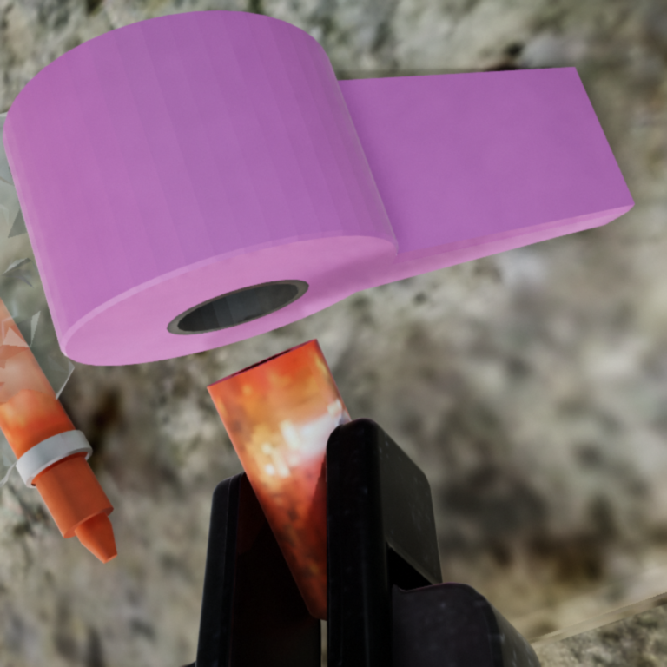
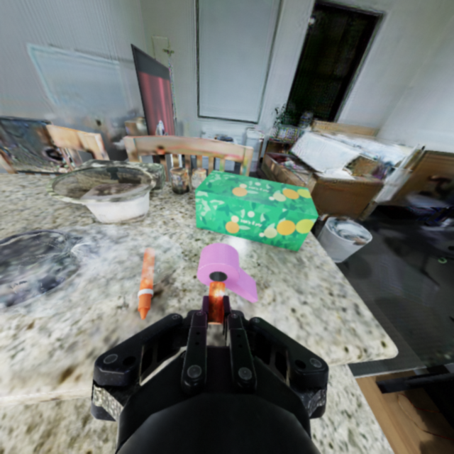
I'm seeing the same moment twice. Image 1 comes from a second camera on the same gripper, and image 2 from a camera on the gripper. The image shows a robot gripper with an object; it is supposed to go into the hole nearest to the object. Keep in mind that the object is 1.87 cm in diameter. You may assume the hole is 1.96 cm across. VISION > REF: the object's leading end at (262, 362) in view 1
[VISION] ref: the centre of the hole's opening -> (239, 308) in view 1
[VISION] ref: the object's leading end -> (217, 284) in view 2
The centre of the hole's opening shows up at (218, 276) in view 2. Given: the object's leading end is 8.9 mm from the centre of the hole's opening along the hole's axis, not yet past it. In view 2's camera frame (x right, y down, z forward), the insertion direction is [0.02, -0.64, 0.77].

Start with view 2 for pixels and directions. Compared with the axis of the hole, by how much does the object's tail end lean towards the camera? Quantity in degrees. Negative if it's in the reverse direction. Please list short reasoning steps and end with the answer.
If it were straight, the object would be seen about 60° from end-on
It's seen about 72° from end-on
Its tail end leans 72 - 60 = 12° farther from the camera, so its leading end points closer to the camera
Answer: -12
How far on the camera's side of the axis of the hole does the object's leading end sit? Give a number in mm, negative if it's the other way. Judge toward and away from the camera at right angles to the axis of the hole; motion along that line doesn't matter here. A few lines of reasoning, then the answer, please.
View 2: leading end at (217, 284), hole at (218, 276)
View 1: leading end at (262, 362), hole at (239, 308)
Let g be the gap along the axis, d the offset away from view 2's camera, and s the offset to the right in view 2
s ≈ -0.2 mm
In view 2 it looks 8.6 mm out along the axis: 0.84 g + 0.54 d = 8.6
In view 1 it looks 0.8 mm across the axis (right is positive): 0.49 d + 0.87 s = 0.8
Solving: g = 9.0 mm, d = 2.0 mm
Answer: -2.0
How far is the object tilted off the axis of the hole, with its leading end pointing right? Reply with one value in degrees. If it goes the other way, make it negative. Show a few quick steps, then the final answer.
Leading end at (217, 284)
30 mm back along its center line: (215, 312)
If it were straight, that would be at (215, 310)
The difference has a component of 0.0 px left
At about 0.93 px/mm, that's 0.0 / 0.93 = 0.0 mm
Its tail end leans asin(0.0 / 30) = 0° that way
Answer: 0
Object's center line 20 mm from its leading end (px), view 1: (313, 477)
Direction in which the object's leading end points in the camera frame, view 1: [-0.40, -0.92, -0.04]
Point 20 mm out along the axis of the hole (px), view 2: (217, 292)
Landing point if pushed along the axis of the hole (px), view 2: (218, 277)
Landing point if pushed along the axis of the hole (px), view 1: (244, 309)
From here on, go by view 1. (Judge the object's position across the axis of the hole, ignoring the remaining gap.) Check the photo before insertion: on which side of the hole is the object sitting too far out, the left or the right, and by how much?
The right, 0.8 mm
